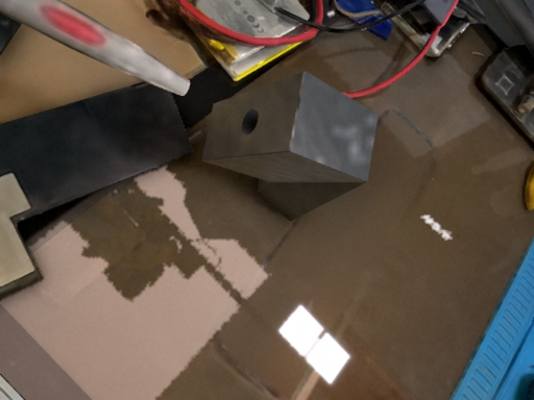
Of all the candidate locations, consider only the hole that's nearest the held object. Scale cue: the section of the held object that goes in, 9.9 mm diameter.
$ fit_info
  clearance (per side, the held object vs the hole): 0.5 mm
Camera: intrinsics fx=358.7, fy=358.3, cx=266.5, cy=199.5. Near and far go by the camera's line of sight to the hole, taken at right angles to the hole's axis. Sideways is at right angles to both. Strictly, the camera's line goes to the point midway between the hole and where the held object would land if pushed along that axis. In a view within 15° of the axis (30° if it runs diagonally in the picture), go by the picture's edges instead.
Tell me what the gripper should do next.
Swing the held object's tail end 4 degrees toward the bottom of the picture, pivoting on its leading end. Move the held object 2.1 mm toward the bottom of the picture and 3.8 mm toward the viewer. Then slide it straight in.
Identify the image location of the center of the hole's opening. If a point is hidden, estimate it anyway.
[249, 121]
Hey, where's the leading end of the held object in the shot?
[185, 88]
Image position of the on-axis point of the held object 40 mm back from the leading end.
[64, 24]
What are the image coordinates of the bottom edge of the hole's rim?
[244, 134]
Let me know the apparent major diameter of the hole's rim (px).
28 px
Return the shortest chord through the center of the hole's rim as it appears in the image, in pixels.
14 px
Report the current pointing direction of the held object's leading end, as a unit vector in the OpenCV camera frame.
[0.74, 0.28, 0.61]
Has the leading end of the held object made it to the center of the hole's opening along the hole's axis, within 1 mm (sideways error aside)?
no
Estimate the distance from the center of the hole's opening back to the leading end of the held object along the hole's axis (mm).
27.6 mm
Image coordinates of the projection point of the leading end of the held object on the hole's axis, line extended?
[187, 95]
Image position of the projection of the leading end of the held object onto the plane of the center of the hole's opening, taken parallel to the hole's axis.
[247, 115]
